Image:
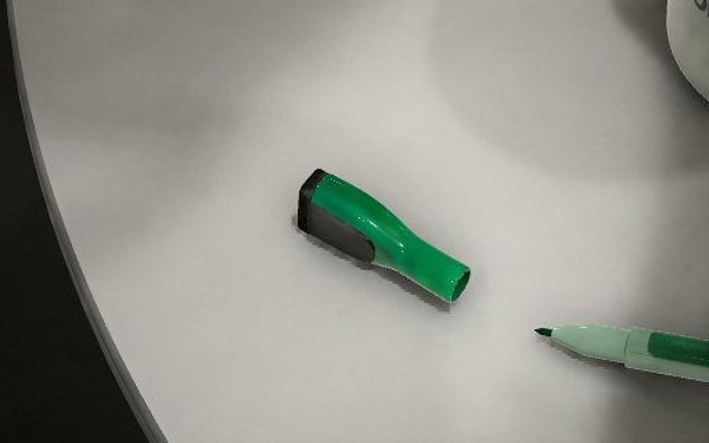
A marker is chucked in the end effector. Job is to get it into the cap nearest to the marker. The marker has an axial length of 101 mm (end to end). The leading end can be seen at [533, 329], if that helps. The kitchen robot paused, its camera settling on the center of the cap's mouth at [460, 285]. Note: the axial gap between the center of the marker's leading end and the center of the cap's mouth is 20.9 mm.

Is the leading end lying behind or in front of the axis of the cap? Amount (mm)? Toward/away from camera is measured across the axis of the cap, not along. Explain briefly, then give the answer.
Leading end at [533, 329], cap at [460, 285]
Gap along the axis ≈ 20.9 mm
Pushed straight in, it lands at [464, 289]
Its miss has a component of 5.0 px away from the viewer
Scale that way ≈ 0.97 px/mm
Offset = 5.0 / 0.97 = 5.2 mm
Final answer: behind, 5.2 mm
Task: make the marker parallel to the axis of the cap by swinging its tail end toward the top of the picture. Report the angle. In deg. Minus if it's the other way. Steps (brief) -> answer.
Leading end at [533, 329]
30 mm back along its center line: [649, 350]
If it were straight, that would be at [635, 388]
The difference has a component of 40.2 px toward the top of the picture
At about 4.0 px/mm, that's 40.2 / 4.0 = 10.0 mm
Its tail end leans asin(10.0 / 30) = 19° that way, so its leading end points toward the bottom of the picture
Final answer: -19
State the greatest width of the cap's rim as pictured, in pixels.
35 px
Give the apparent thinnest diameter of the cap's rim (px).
9 px
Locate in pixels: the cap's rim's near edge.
[456, 283]
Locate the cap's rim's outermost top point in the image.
[469, 270]
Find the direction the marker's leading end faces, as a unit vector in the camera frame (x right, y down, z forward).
[-0.95, -0.16, 0.29]
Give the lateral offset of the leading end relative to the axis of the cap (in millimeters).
5.1 mm
